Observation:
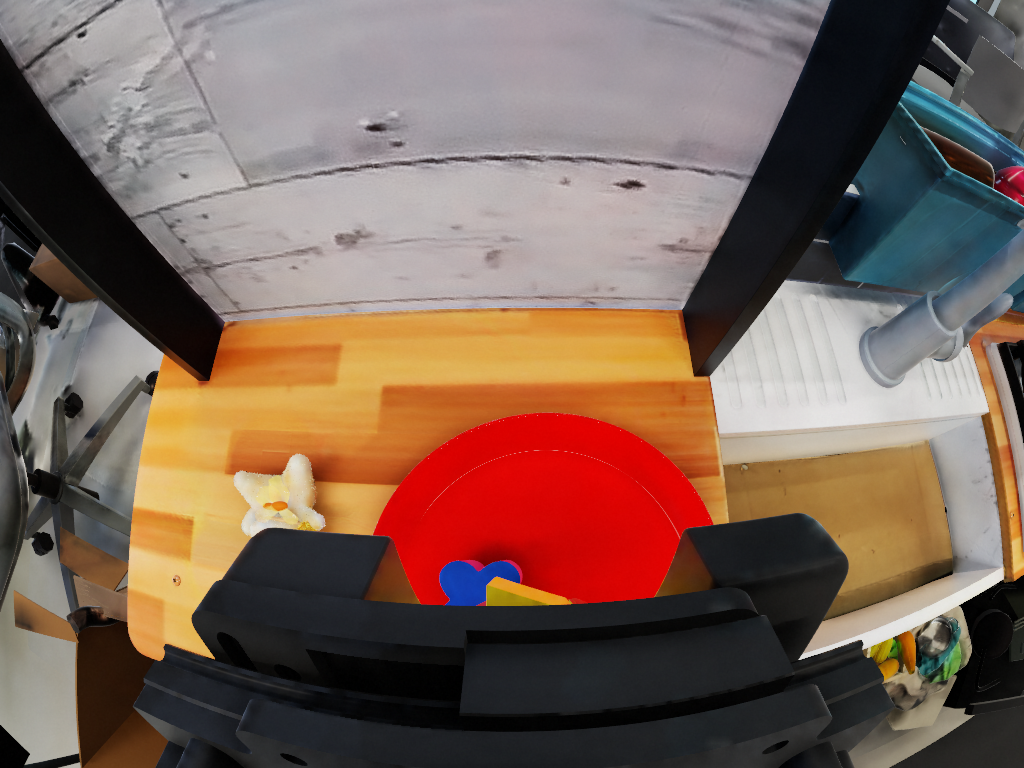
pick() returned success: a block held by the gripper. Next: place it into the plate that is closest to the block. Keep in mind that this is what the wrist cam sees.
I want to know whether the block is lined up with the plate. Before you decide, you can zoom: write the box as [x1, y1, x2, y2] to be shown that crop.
[250, 158, 860, 768]
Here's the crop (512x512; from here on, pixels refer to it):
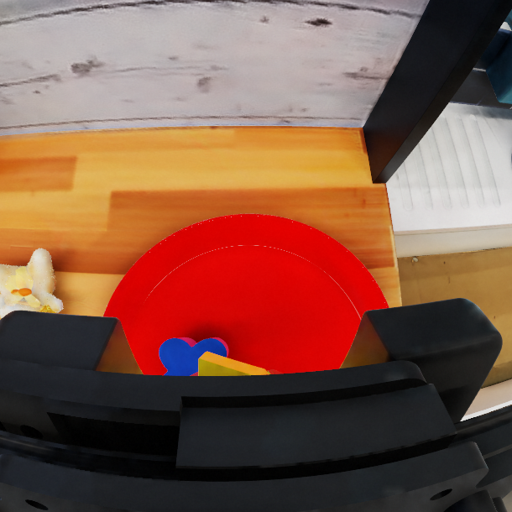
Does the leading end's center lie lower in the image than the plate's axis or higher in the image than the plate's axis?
lower
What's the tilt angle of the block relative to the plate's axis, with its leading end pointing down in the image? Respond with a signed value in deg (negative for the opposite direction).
-1
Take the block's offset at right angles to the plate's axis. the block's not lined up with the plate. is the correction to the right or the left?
to the right
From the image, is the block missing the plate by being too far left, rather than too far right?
Yes
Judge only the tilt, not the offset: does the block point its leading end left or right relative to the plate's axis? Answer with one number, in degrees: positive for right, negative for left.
1
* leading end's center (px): [236, 401]
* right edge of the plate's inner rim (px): [395, 352]
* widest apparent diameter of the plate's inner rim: 298 px
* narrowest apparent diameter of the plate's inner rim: 284 px
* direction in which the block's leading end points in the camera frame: [0.03, 0.36, 0.93]
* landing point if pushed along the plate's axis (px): [234, 387]
